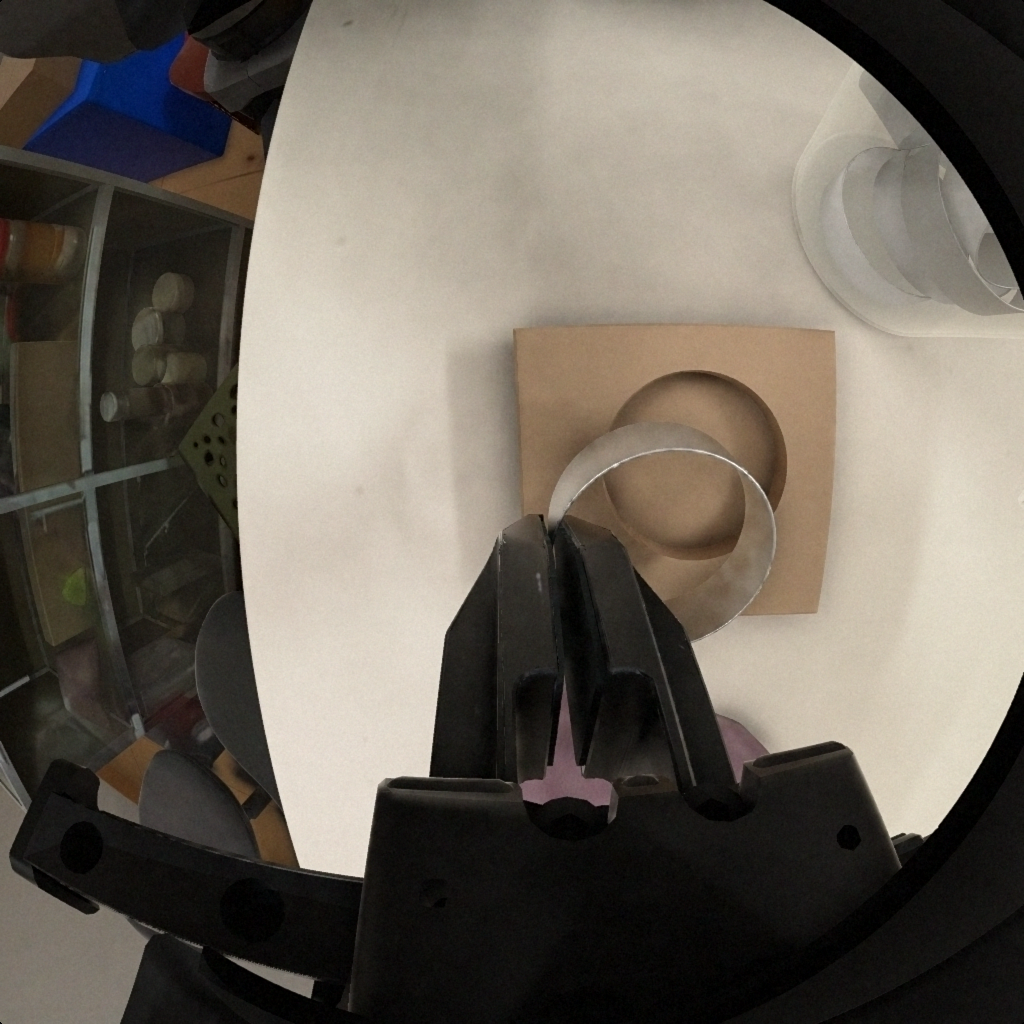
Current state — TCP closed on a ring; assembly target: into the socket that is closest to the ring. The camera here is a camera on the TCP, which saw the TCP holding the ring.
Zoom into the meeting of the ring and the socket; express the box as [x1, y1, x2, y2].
[430, 270, 890, 730]
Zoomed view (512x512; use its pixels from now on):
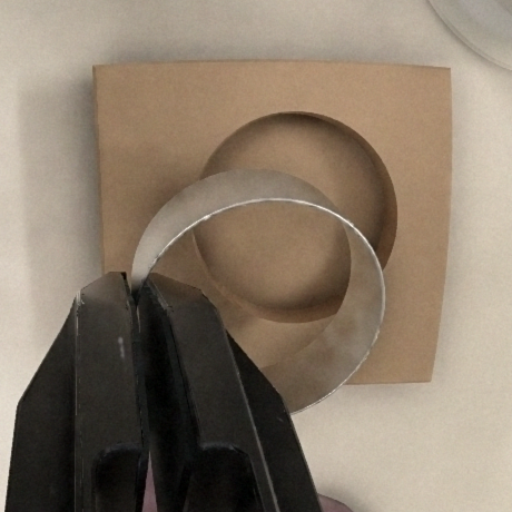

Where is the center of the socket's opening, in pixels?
(297, 220)

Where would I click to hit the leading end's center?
(246, 280)

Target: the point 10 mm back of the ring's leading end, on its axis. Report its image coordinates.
(255, 304)

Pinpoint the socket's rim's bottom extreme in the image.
(288, 323)

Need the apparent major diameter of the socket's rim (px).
212

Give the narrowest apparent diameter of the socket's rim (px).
206

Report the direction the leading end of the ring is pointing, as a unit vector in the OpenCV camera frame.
[0.06, -0.44, 0.89]

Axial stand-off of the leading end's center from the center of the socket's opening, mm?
Can't tell exactly when looking along the axis: roughly 14 to 28 mm. A look from the side would settle it.

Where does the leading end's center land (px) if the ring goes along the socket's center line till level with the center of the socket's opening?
(241, 261)

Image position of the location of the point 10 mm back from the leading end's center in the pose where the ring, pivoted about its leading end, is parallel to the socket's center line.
(250, 293)

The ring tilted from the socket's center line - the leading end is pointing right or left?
left

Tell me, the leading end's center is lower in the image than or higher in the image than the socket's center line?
lower

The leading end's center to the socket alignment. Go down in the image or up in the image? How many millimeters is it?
10 mm up

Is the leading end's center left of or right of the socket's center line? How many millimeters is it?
13 mm left

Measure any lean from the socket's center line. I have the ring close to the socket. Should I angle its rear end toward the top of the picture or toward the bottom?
Top

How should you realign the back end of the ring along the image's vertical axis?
Tilt it up
